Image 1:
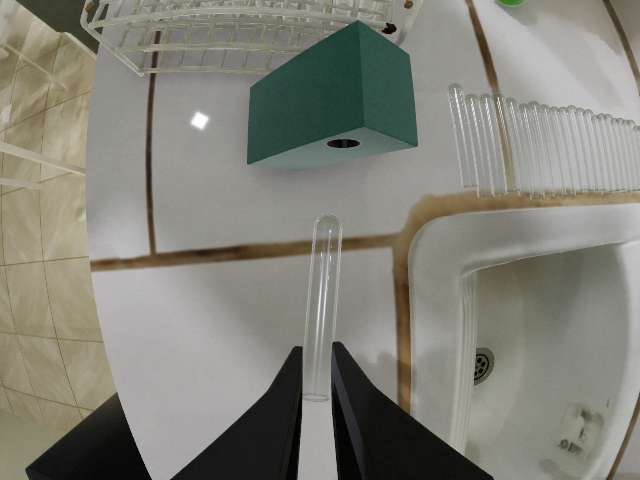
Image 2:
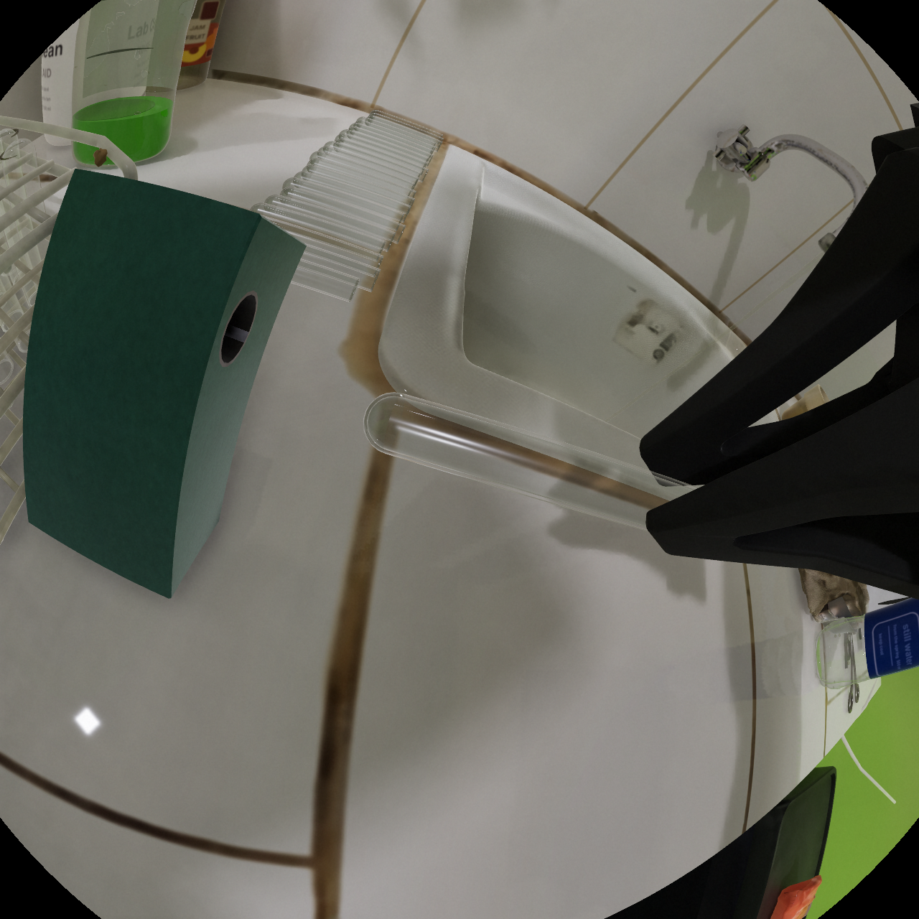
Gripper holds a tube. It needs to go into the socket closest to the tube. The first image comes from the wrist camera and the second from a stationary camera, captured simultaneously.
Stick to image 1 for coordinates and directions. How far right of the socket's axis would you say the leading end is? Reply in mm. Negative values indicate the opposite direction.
-6
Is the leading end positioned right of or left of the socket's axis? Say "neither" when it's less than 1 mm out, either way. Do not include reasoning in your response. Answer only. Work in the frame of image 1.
left
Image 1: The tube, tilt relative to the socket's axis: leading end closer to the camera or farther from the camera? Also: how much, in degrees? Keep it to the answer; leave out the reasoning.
farther, 18°
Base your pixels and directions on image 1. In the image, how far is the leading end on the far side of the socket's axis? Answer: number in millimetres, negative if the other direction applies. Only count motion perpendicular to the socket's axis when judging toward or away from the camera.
2
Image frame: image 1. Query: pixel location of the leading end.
(329,214)
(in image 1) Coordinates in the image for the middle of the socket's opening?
(343,143)
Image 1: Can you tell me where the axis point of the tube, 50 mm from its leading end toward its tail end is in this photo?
(319,340)
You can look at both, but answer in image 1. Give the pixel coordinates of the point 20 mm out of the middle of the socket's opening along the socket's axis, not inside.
(344,191)
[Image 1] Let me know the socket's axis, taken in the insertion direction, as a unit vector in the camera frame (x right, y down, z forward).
[-0.01, -1.00, -0.03]
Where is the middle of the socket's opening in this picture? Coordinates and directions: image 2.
(239,329)
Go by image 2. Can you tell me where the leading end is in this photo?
(365,414)
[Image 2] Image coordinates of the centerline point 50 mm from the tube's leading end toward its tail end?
(622,492)
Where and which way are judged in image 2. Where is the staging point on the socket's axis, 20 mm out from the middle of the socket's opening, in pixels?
(333,366)
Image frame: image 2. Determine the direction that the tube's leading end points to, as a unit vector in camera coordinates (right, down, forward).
[-0.96, -0.29, 0.01]
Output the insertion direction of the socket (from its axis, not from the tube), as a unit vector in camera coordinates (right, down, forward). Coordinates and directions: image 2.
[-0.89, -0.35, -0.30]
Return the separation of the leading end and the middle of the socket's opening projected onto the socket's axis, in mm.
29 mm
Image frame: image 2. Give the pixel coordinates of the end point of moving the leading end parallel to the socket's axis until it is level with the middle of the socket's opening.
(223,358)
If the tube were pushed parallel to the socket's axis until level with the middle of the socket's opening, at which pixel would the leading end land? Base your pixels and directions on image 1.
(328,144)
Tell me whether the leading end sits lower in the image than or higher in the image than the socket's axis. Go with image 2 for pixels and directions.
lower
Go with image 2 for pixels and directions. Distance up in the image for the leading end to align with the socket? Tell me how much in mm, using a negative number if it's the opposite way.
6
